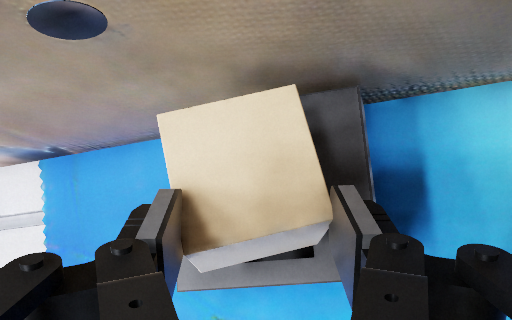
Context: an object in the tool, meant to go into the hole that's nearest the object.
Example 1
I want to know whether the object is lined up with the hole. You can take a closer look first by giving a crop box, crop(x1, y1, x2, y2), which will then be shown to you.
crop(150, 90, 380, 320)
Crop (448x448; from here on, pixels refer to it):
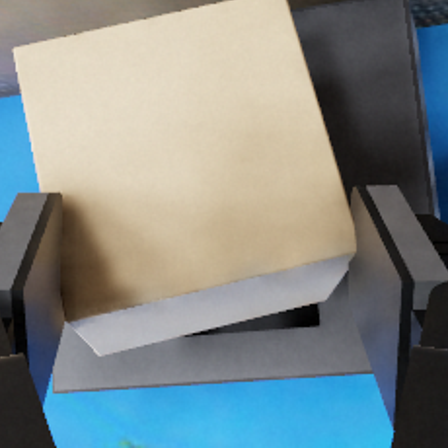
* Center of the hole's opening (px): (199, 221)
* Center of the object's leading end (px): (187, 216)
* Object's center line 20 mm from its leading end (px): (185, 191)
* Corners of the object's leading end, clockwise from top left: (54, 138), (267, 89), (327, 300), (98, 356)
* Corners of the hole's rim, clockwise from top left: (90, 127), (298, 98), (320, 326), (101, 343)
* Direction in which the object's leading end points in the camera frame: [0.00, 0.33, 0.95]
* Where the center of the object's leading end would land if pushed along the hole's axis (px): (200, 221)
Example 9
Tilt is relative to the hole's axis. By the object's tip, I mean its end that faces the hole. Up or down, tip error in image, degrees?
Down 13.1°
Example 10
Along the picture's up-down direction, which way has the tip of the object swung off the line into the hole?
Downward
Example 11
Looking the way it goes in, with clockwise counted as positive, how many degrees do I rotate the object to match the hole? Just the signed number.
+10.5
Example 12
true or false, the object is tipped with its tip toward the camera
false
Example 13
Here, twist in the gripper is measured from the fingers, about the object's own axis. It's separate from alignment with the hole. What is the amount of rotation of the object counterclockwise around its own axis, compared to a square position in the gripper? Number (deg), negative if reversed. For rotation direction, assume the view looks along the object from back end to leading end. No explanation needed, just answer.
12.6
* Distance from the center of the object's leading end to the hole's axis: 0.0003 m
